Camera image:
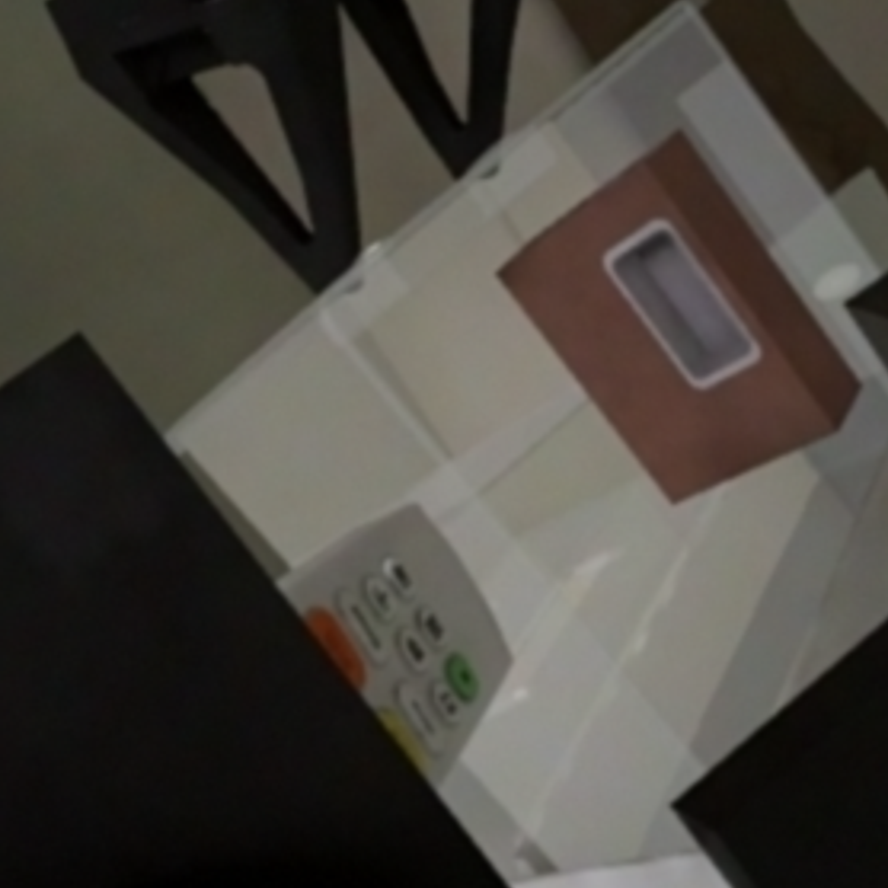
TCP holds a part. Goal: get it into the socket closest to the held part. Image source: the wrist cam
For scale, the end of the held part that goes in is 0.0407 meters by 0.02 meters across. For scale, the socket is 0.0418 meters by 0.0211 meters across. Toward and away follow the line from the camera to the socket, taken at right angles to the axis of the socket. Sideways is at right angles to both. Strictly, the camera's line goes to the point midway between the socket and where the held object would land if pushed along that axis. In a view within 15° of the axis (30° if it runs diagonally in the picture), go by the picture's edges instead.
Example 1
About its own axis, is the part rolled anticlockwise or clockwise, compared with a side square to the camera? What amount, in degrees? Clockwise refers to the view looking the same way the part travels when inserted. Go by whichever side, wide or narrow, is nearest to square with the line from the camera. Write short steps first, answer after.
Across its leading end, its midline runs from [404, 530] to [475, 645]
Square to the camera, that would run from [388, 542] to [491, 636]
So it's rolled about 21° clockwise
Answer: Clockwise, 21°
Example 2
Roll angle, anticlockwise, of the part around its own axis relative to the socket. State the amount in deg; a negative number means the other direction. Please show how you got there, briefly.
Across its leading end, its midline runs from [404, 530] to [475, 645]
Matched to the socket, that would run from [399, 533] to [480, 643]
So it's rolled about 6° clockwise
Answer: -6
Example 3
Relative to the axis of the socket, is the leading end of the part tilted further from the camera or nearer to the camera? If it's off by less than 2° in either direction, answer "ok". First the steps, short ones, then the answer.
If it were straight, the part would be seen about 51° from end-on
It's seen about 41° from end-on
Its back end leans 51 - 41 = 10° nearer to the camera, so its leading end points further from the camera
Answer: Further
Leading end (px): [440, 589]
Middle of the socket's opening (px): [680, 307]
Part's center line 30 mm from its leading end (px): [365, 670]
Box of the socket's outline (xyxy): [607, 224, 756, 383]
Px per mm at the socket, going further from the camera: 3.2
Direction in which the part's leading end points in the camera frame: [0.45, -0.46, 0.77]
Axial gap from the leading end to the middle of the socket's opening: 130.2 mm
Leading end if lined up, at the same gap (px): [449, 596]
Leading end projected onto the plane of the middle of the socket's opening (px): [673, 302]
